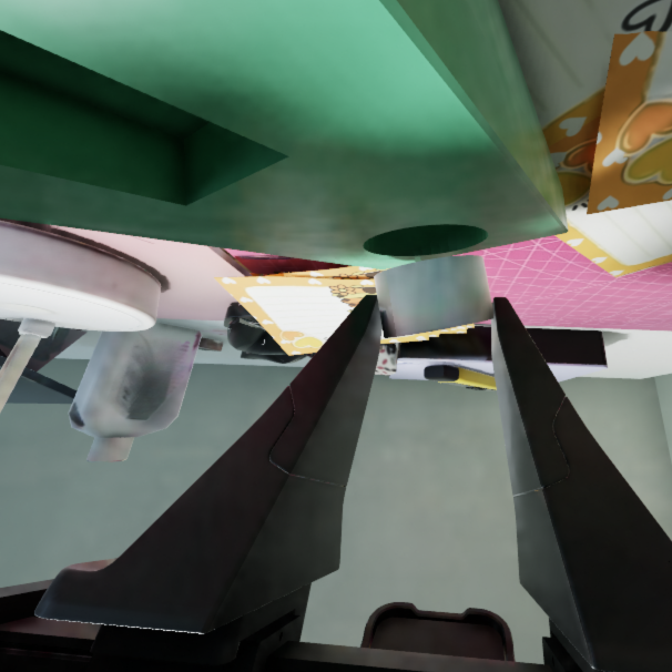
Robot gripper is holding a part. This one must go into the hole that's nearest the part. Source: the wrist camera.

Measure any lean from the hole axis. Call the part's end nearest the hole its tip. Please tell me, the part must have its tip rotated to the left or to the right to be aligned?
To the right.
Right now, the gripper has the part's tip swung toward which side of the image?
Left
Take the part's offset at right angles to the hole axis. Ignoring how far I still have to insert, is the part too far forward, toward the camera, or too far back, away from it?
It's too far back.
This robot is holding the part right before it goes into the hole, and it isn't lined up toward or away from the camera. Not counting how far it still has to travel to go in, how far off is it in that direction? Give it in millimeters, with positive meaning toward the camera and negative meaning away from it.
-10.9 mm
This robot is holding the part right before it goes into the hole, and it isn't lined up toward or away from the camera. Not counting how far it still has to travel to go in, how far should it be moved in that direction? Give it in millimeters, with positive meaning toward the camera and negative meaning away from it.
+10.9 mm
